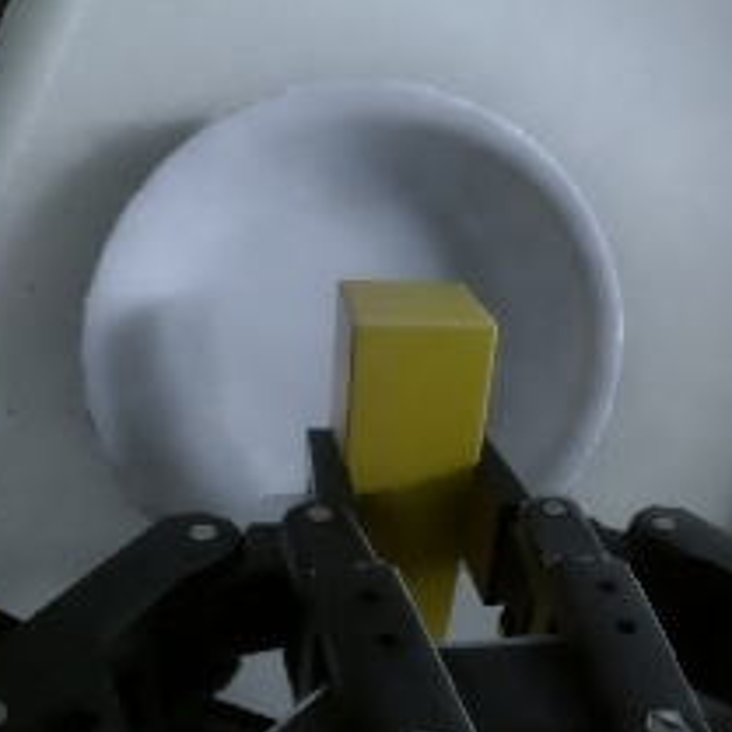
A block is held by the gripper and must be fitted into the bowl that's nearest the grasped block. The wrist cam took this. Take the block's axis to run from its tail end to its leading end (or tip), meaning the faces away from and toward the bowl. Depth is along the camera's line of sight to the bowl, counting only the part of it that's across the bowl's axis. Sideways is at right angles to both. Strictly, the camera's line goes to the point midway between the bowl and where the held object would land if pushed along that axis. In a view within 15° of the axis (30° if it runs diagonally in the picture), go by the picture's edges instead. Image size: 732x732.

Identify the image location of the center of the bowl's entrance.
(364, 369)

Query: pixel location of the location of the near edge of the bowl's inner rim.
(261, 117)

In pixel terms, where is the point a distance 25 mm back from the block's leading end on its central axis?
(406, 514)

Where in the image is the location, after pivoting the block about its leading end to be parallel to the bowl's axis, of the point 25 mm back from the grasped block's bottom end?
(405, 509)

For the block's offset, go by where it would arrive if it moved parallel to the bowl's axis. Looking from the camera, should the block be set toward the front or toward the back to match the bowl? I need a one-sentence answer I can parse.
It should be set toward the front.

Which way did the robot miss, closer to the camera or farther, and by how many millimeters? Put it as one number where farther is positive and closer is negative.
+13.3 mm

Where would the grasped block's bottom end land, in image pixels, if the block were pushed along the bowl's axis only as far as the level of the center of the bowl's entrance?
(373, 419)

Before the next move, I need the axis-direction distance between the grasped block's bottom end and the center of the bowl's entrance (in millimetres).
19.5 mm

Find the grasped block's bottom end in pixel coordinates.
(385, 454)

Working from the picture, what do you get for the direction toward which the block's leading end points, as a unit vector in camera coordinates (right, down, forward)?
[0.01, -0.40, 0.92]
